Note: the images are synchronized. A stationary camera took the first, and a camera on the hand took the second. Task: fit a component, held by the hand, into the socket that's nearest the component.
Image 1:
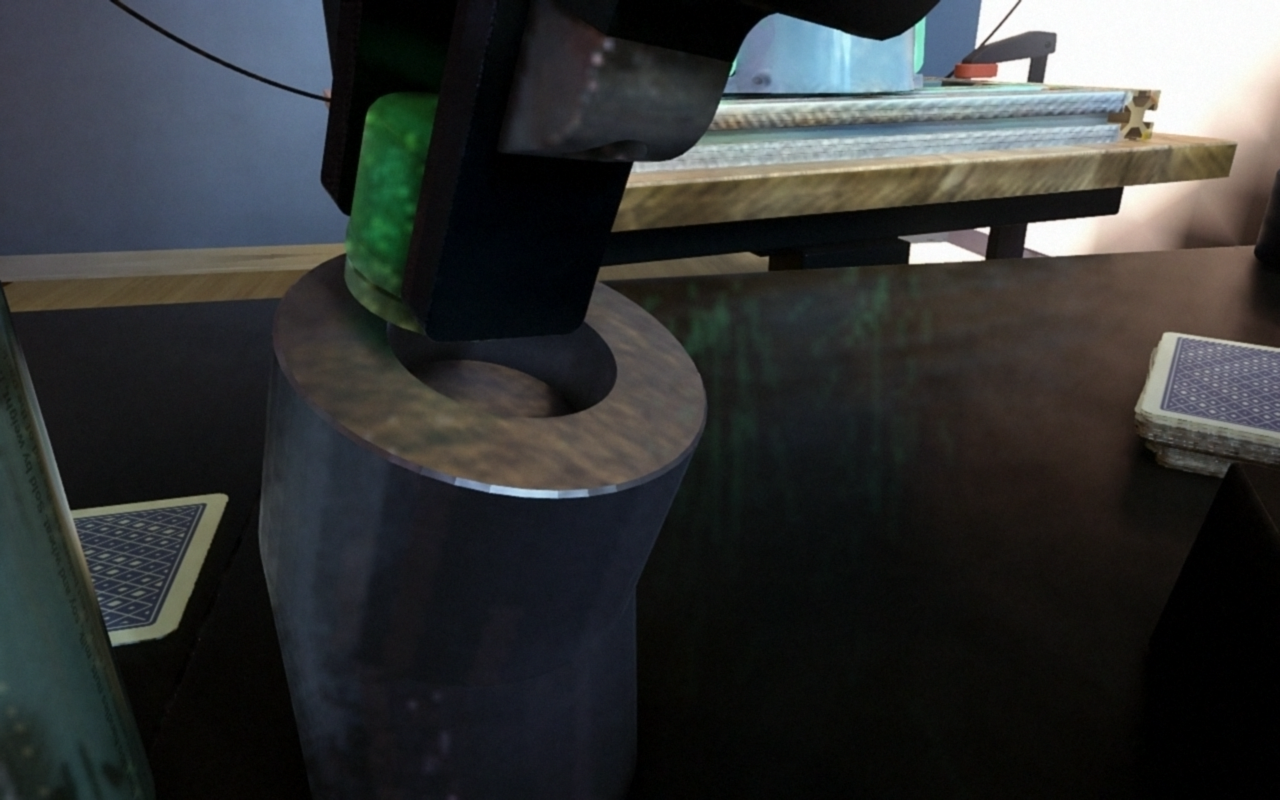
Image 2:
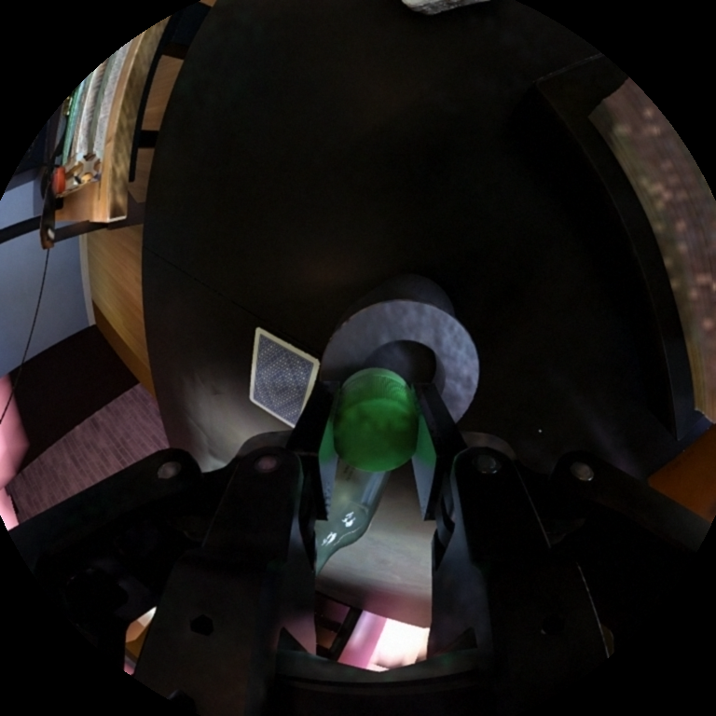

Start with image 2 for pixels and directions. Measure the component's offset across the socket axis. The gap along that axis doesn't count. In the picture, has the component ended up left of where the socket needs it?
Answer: Yes
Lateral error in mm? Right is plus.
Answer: -10.2 mm
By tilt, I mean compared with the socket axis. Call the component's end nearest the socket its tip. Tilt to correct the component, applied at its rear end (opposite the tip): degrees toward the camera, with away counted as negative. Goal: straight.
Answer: -2°
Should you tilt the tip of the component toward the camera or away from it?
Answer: toward
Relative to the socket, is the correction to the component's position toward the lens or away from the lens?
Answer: Toward the lens
